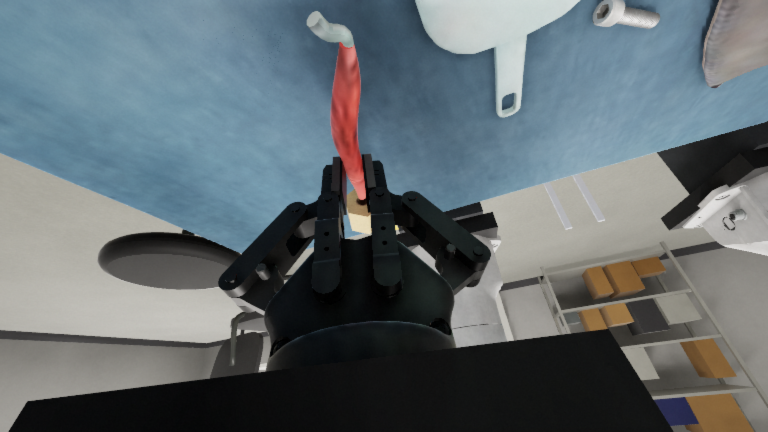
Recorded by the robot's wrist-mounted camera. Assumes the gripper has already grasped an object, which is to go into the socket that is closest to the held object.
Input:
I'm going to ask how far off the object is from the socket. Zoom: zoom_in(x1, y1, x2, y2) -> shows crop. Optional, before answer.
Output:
zoom_in(310, 130, 410, 230)
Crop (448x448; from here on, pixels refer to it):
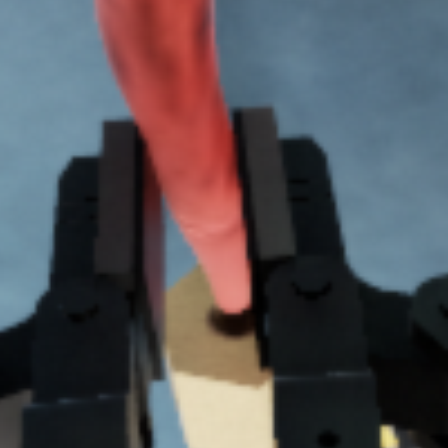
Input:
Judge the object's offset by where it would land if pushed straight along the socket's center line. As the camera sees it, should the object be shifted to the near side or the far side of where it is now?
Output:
the far side
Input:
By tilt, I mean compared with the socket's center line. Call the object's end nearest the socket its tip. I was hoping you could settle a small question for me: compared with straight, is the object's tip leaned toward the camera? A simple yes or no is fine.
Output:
No
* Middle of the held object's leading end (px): (233, 295)
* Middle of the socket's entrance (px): (236, 317)
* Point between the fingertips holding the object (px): (197, 188)
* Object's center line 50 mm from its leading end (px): (217, 205)
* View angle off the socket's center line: 33 deg
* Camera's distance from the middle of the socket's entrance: 28.3 cm
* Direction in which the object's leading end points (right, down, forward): [-0.02, 0.25, 0.97]
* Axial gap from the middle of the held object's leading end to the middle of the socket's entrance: 0.0117 m
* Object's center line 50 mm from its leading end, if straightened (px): (215, 140)
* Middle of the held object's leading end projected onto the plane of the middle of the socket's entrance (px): (236, 324)
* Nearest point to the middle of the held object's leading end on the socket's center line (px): (232, 288)
